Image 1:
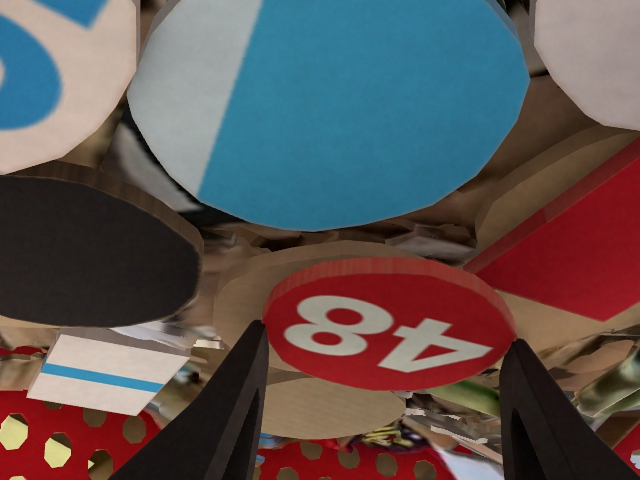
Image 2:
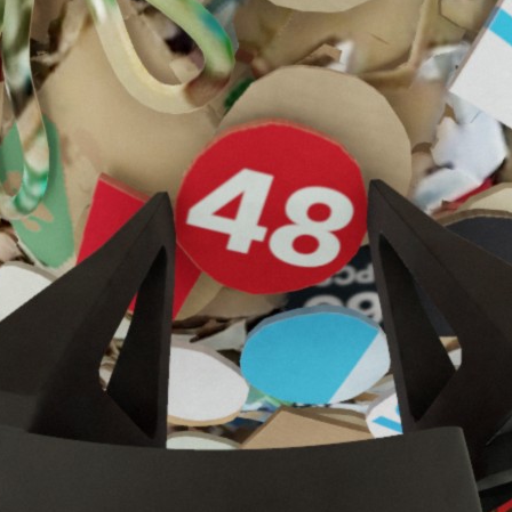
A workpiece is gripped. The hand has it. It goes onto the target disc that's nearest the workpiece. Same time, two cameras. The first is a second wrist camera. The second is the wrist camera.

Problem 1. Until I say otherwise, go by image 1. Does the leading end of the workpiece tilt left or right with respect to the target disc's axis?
Right

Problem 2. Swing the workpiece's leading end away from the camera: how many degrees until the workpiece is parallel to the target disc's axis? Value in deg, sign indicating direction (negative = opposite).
-1.2

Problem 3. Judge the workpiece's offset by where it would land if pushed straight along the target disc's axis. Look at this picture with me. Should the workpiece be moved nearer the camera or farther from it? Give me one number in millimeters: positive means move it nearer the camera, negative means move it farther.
-9 mm
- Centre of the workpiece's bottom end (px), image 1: [387, 326]
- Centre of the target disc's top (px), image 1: [332, 323]
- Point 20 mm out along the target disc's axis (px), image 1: [335, 402]
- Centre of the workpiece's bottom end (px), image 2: [270, 212]
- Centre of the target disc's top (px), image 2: [312, 172]
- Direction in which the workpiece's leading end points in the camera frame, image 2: [-0.05, -0.42, 0.91]
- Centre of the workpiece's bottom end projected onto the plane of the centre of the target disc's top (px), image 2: [271, 202]
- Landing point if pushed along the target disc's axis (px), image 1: [385, 303]

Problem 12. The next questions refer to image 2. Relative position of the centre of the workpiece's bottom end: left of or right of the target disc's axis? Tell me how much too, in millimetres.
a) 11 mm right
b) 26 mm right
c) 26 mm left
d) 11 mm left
d

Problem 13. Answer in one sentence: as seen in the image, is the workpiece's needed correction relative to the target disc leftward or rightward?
Its needed correction is rightward.
